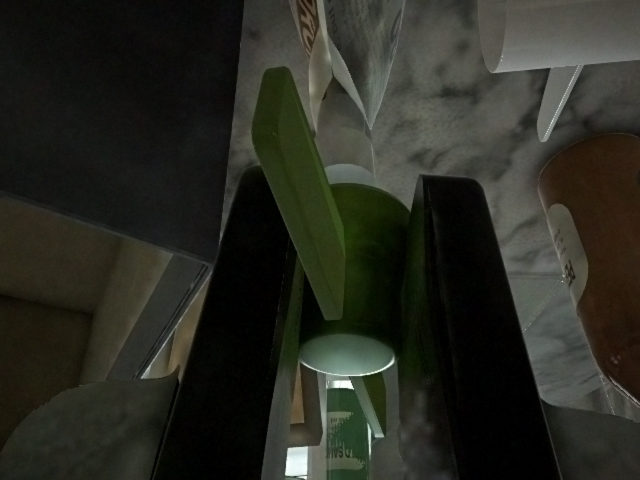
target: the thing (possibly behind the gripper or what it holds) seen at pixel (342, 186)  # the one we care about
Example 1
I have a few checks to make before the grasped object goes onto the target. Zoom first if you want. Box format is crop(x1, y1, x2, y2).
crop(140, 50, 490, 400)
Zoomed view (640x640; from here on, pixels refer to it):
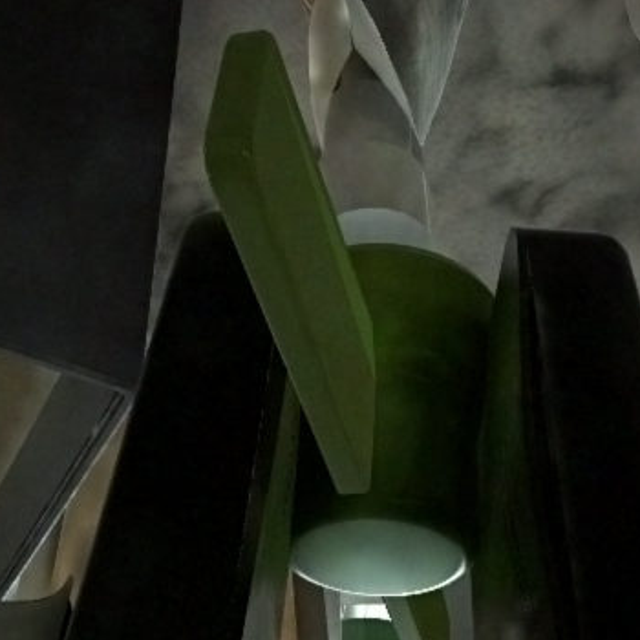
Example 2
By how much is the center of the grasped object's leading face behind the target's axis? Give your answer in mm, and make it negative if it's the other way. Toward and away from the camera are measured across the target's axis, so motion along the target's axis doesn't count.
-2.0
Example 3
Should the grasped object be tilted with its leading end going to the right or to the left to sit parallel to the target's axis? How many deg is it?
Left, 4°
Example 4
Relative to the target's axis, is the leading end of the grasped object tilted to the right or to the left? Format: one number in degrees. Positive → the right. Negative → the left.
4
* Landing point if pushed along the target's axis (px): [378, 232]
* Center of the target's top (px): [370, 250]
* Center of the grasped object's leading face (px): [382, 307]
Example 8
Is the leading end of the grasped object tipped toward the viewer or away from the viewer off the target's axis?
Away
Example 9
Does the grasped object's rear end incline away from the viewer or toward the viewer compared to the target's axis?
Toward
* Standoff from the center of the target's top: 7.4 mm
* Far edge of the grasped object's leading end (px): [384, 375]
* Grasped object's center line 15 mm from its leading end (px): [374, 483]
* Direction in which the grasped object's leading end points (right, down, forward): [0.06, -0.79, 0.61]
